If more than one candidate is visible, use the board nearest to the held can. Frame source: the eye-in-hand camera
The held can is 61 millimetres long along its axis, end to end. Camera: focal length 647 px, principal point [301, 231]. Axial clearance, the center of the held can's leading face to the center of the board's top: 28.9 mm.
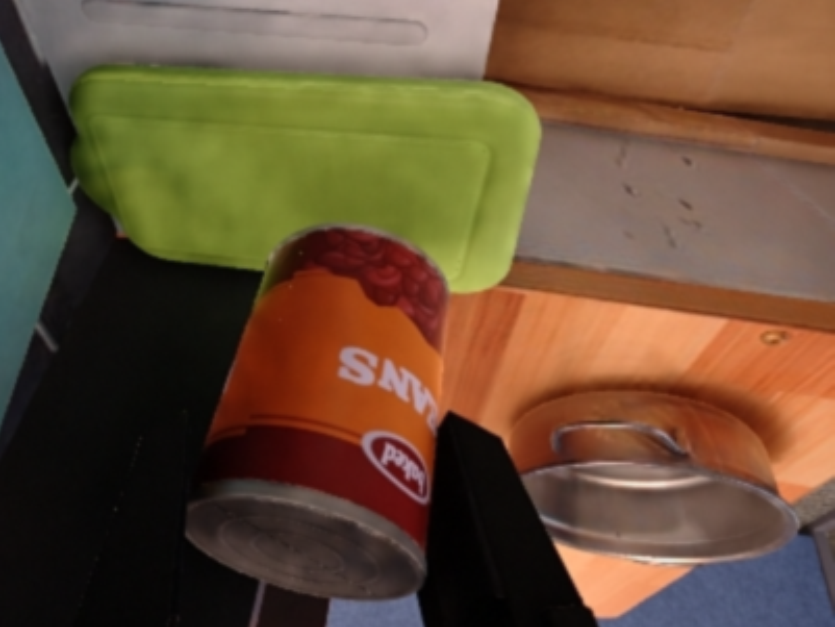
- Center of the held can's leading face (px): [355, 288]
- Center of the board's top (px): [280, 200]
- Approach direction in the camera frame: [0.21, -0.75, 0.63]
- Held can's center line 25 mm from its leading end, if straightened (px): [337, 382]
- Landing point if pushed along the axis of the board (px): [372, 201]
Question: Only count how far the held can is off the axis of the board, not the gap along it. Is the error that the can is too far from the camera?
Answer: No
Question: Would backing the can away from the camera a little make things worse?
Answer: No
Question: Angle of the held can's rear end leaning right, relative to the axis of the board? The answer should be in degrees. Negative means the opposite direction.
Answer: -1
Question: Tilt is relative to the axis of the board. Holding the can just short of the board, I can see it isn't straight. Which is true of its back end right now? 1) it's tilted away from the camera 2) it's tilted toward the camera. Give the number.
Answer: 2
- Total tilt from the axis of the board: 4 deg
